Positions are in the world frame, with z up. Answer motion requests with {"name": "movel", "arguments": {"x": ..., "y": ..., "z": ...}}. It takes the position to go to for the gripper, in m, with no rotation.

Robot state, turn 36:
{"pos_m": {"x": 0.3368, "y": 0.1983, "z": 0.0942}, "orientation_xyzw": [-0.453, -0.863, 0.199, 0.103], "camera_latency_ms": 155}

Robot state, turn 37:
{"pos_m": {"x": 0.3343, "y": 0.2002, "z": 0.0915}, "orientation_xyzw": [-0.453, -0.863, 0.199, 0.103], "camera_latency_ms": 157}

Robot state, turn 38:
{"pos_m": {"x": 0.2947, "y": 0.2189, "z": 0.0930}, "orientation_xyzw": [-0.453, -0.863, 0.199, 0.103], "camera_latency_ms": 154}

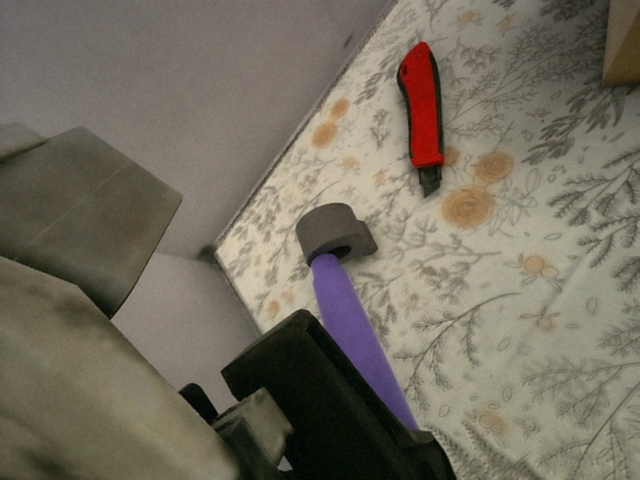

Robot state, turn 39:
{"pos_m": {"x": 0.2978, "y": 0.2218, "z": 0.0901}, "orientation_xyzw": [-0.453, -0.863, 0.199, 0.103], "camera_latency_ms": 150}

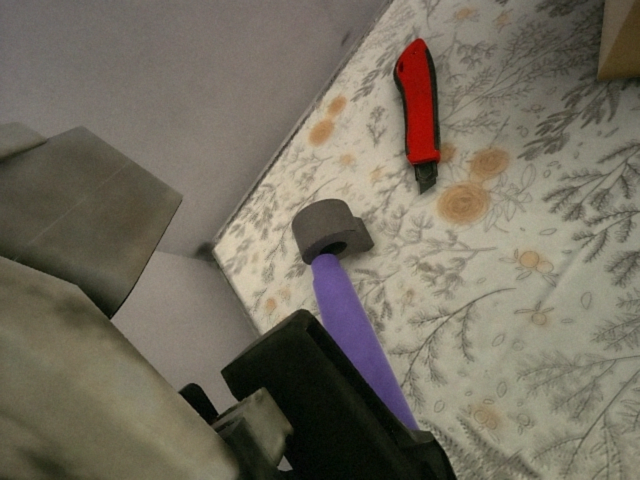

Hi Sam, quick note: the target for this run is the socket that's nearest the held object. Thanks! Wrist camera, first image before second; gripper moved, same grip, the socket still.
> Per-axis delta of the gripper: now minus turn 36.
{"x": -0.0390, "y": 0.0235, "z": -0.0041}

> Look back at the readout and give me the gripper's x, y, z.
{"x": 0.2978, "y": 0.2218, "z": 0.0901}

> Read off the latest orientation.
[-0.453, -0.863, 0.199, 0.103]

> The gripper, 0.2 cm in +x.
{"name": "movel", "arguments": {"x": 0.2998, "y": 0.2218, "z": 0.0901}}
